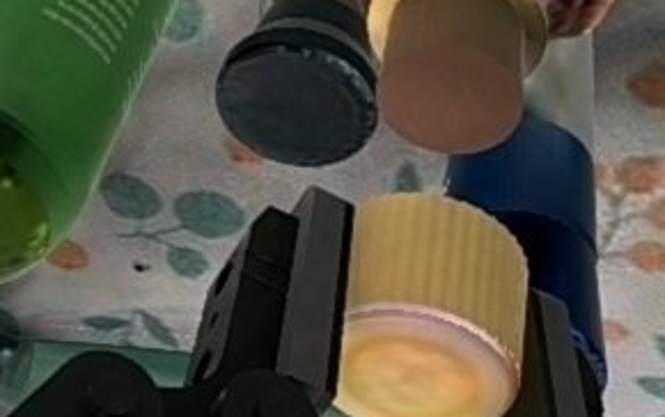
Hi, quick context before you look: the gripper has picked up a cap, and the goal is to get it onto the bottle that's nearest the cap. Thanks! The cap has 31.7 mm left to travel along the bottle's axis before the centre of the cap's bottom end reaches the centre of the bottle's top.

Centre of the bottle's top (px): (448, 100)
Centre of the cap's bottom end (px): (426, 261)
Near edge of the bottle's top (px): (455, 44)
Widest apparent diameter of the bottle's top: 148 px
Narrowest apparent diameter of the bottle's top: 109 px
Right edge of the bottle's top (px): (523, 111)
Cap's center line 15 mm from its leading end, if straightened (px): (415, 348)
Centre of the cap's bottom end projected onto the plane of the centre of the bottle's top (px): (444, 114)
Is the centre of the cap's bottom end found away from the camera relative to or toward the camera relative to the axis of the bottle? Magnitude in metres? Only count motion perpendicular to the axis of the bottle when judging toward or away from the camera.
Away, 0.0033 m
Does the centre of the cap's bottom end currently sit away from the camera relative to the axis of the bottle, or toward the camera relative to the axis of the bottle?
Away
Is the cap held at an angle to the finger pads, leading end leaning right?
Yes
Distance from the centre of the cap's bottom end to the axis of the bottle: 0.0033 m
